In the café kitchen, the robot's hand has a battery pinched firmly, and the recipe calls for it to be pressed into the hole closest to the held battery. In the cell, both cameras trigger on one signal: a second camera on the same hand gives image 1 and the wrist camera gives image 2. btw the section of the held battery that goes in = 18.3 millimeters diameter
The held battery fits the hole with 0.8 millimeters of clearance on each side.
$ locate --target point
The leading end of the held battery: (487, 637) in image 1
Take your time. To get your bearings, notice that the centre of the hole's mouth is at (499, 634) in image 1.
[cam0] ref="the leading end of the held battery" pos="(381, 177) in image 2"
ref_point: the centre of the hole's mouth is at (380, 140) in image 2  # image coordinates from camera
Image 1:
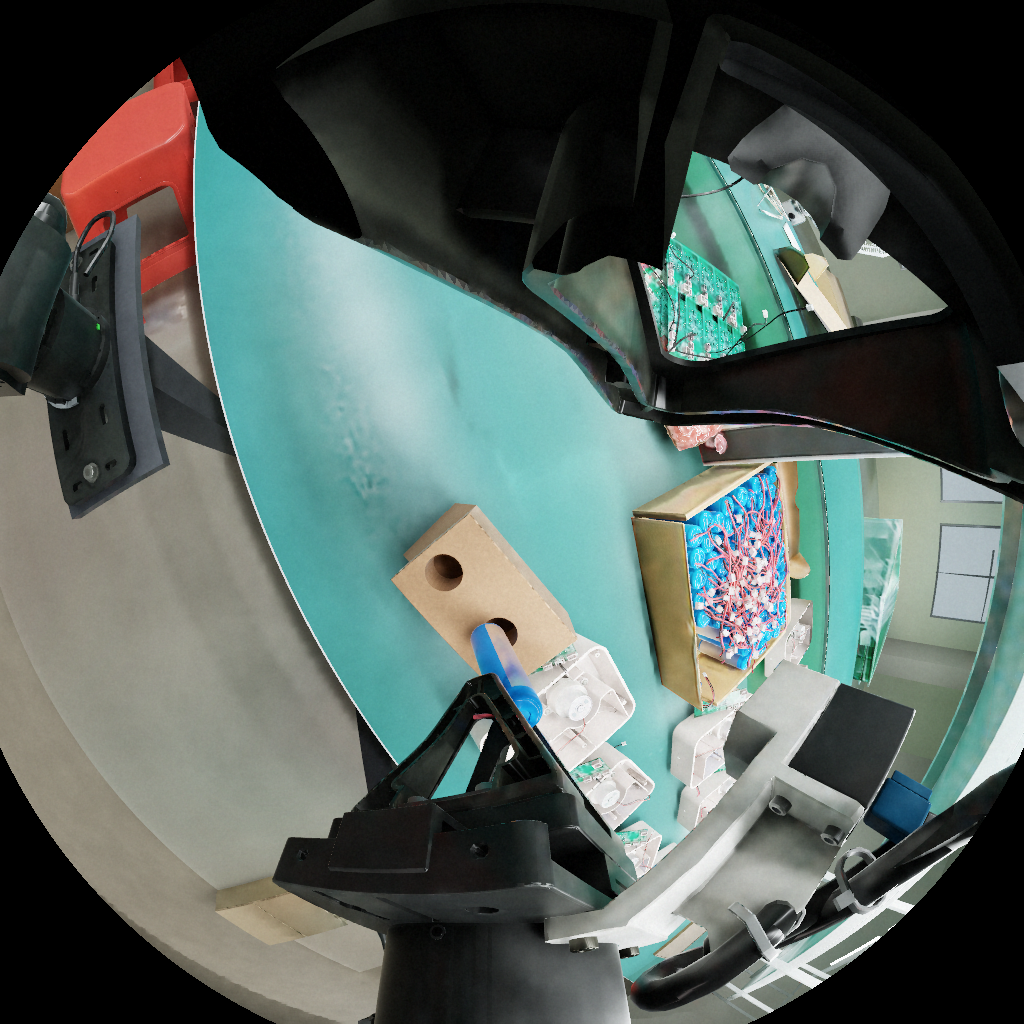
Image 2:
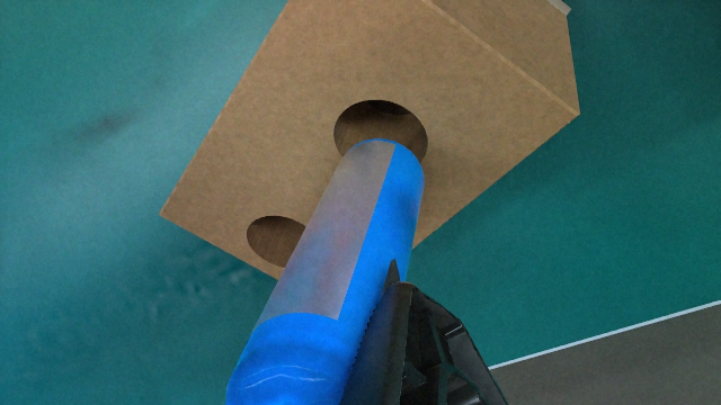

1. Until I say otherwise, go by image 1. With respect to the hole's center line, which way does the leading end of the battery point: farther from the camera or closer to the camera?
closer

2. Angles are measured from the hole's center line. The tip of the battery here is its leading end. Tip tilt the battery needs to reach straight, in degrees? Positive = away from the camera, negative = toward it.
+3°

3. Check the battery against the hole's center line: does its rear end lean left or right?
right
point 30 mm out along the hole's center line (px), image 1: (497, 661)
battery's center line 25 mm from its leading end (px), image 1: (497, 662)
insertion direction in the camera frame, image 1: [0.00, -0.11, 0.99]
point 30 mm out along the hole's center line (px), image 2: (352, 244)
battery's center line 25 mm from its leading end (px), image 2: (359, 239)
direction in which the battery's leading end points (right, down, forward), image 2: [0.18, -0.47, 0.86]
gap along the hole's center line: 4.9 mm
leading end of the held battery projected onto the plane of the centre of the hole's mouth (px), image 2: (385, 162)
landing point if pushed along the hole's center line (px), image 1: (487, 633)

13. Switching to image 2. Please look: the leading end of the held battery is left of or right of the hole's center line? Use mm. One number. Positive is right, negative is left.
2.2

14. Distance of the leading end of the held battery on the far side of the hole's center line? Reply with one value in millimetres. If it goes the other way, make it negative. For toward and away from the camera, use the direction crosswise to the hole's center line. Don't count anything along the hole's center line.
5.6

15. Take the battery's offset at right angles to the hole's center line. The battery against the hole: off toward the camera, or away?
away
